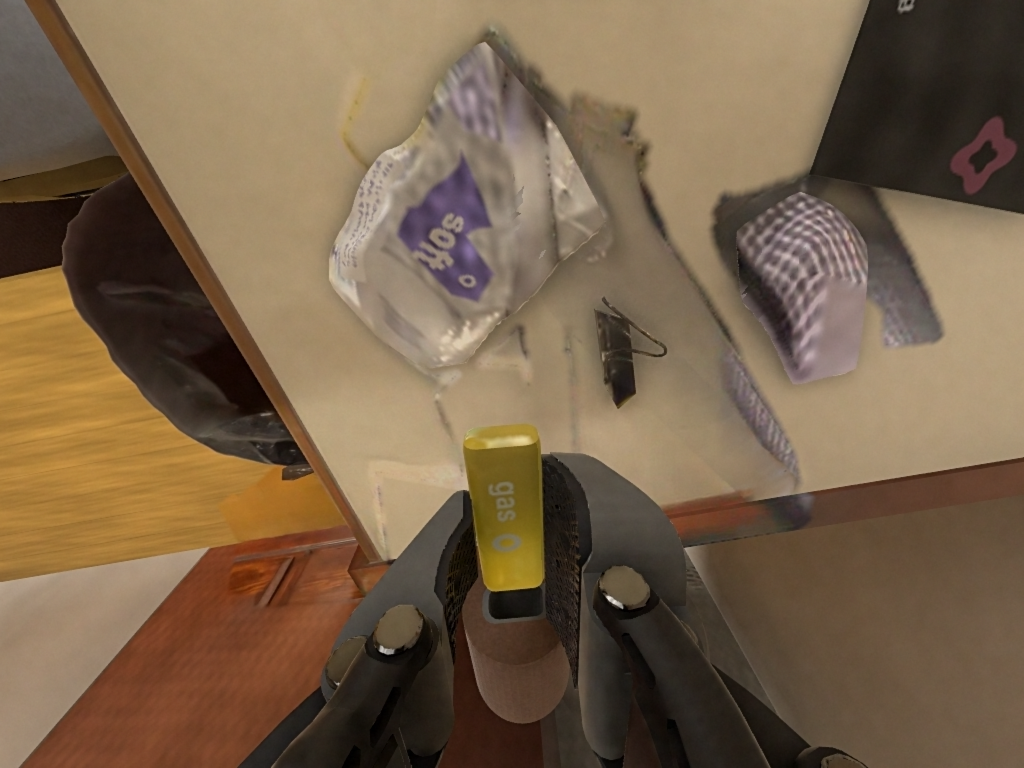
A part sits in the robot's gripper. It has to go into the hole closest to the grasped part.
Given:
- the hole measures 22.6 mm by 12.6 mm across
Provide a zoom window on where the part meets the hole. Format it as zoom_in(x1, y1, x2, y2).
zoom_in(330, 370, 670, 710)
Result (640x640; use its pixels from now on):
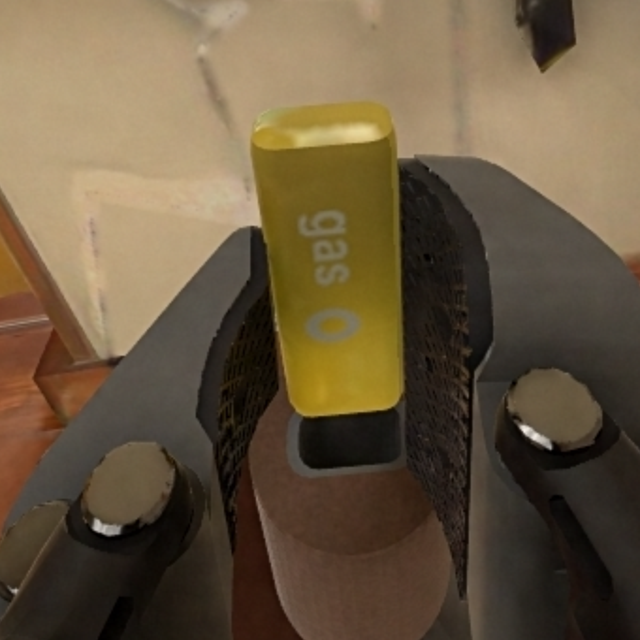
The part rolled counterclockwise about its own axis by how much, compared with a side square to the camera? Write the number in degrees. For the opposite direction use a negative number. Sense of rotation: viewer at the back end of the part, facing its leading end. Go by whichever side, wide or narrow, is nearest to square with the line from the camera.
-1
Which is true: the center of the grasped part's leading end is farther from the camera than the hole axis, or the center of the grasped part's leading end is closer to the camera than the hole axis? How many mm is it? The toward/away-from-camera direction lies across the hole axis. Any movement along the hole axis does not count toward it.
Closer, 6.6 mm
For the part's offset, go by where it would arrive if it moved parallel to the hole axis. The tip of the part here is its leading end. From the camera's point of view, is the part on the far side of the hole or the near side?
The near side
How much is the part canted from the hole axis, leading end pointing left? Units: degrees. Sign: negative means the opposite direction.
0
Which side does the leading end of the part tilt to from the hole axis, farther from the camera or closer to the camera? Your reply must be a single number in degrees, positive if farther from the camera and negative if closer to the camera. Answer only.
0
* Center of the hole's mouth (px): (350, 435)
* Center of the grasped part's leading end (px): (346, 389)
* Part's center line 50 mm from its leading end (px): (327, 180)
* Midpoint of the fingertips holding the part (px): (333, 236)
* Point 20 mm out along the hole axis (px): (345, 375)
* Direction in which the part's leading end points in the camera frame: [0.06, 0.89, 0.44]
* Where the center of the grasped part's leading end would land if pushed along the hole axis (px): (353, 467)
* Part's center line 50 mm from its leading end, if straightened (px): (326, 182)
